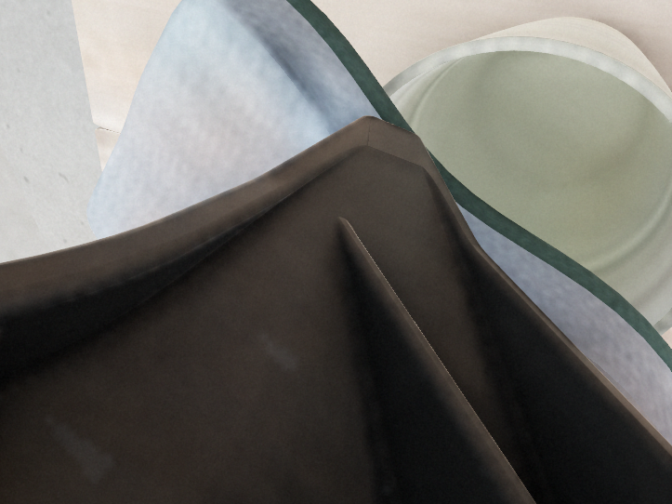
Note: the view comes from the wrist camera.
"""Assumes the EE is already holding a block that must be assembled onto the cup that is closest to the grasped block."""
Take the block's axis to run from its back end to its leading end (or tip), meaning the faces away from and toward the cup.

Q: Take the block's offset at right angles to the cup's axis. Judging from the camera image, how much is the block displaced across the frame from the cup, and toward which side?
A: 17 mm toward the left
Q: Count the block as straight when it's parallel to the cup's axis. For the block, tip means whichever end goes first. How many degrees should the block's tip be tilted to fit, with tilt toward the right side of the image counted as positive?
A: -3.8°
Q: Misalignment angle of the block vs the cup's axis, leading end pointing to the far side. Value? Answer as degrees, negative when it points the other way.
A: 1.1
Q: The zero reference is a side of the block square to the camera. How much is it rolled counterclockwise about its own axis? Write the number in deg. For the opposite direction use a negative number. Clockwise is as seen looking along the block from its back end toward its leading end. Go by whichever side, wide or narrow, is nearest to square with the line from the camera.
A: -6.4
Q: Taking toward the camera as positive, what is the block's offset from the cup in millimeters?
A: -16 mm
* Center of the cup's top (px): x=500, y=231
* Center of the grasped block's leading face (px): x=384, y=271
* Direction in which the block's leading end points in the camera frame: [0.49, -0.46, 0.74]
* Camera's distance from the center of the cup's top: 13.2 cm
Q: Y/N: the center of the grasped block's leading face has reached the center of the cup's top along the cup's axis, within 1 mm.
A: No
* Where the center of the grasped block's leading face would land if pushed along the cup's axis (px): x=400, y=248
